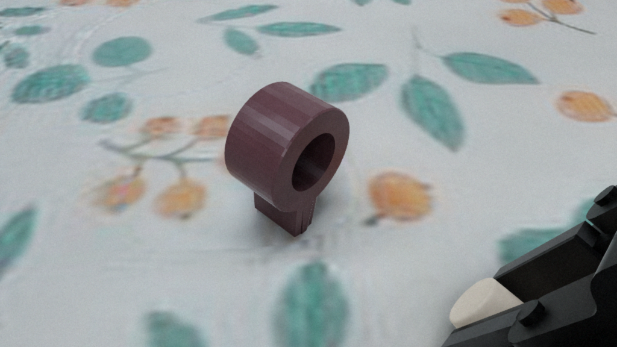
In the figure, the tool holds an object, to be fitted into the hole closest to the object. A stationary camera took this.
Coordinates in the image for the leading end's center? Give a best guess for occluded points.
[470, 298]
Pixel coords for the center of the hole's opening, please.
[314, 162]
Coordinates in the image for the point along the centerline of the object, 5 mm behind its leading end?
[485, 312]
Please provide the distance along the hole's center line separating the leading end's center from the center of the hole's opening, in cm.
5.5
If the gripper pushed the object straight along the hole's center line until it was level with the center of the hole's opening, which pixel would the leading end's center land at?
[312, 193]
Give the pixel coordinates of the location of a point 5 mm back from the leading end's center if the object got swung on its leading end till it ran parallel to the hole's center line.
[488, 310]
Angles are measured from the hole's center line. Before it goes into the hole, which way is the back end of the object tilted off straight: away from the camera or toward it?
The back end is tilted 18.7° away from the camera.
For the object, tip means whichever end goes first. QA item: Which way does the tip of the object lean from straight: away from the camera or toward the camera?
The tip leans 18.7° toward the camera.
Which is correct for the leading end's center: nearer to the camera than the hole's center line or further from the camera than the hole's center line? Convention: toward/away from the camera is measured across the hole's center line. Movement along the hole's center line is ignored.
further
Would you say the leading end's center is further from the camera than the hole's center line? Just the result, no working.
yes
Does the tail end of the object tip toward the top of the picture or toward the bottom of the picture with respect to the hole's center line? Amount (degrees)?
11.9° down
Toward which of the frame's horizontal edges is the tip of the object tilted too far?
Toward the top edge
